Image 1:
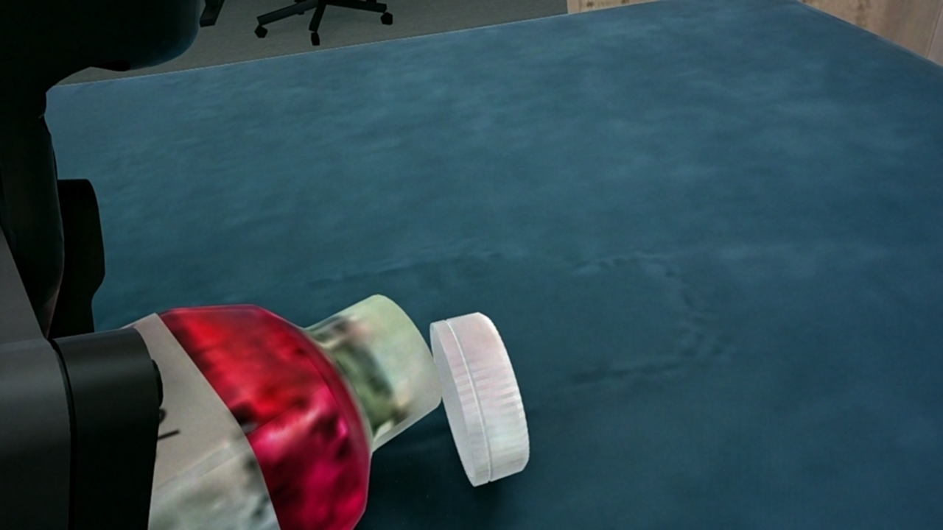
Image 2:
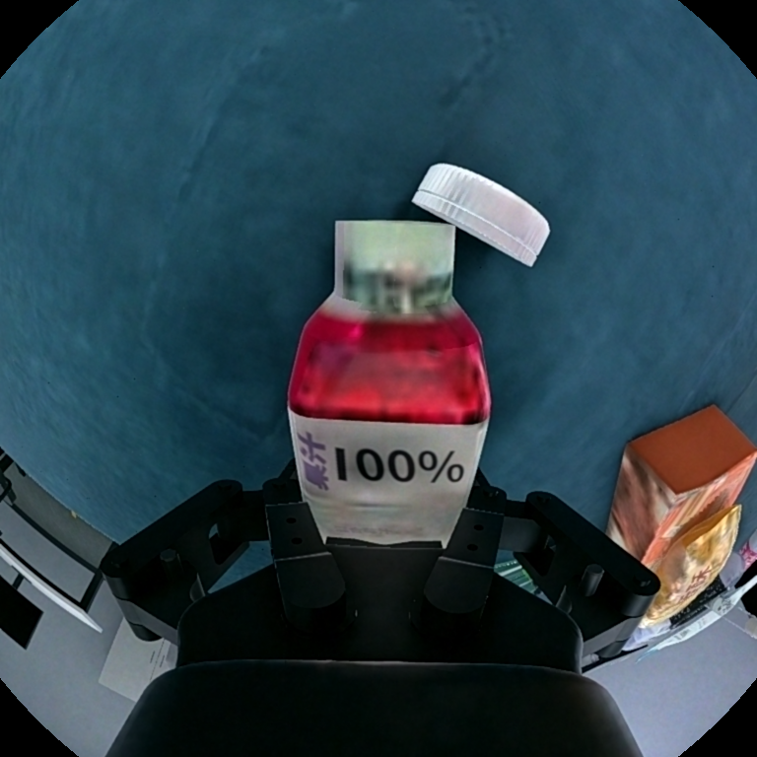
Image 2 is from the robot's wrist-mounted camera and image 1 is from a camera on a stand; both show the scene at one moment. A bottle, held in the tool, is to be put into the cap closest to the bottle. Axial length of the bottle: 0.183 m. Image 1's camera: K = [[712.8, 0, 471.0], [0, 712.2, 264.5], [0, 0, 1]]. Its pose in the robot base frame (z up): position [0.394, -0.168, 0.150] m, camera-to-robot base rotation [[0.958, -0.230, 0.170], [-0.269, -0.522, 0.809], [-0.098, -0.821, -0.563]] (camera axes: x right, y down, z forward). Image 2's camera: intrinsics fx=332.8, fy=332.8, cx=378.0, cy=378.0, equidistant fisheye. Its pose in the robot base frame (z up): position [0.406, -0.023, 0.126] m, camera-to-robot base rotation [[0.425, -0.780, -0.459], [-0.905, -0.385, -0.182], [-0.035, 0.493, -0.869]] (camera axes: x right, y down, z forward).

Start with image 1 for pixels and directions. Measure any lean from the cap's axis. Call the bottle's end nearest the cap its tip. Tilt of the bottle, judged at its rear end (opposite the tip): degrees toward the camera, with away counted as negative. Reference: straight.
18°
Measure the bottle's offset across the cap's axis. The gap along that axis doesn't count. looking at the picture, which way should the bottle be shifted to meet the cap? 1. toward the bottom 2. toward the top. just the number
1
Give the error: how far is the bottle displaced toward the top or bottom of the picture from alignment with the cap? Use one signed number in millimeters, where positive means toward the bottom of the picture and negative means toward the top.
-15.3 mm
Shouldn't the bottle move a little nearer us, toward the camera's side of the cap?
Yes
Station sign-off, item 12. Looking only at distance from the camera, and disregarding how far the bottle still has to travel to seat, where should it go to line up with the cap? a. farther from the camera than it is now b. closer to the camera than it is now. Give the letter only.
b
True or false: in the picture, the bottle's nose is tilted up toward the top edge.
True
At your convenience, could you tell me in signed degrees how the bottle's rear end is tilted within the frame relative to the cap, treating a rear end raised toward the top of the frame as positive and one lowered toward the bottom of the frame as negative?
-15°
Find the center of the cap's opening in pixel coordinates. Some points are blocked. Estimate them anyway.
[452, 403]
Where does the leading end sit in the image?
[403, 351]
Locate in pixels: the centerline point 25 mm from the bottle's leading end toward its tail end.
[318, 400]
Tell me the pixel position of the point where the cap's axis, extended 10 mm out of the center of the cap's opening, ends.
[411, 414]
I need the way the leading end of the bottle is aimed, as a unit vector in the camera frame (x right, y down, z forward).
[0.77, -0.42, 0.49]
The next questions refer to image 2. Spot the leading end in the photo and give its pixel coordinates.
[395, 220]
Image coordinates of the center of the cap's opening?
[472, 231]
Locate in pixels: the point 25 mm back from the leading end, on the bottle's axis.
[392, 303]
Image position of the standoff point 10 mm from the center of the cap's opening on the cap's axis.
[456, 260]
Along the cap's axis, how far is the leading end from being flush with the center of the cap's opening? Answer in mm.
7.6 mm
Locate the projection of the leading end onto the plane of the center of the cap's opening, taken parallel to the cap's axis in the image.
[407, 197]
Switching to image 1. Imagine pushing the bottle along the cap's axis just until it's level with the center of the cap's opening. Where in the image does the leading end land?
[431, 344]
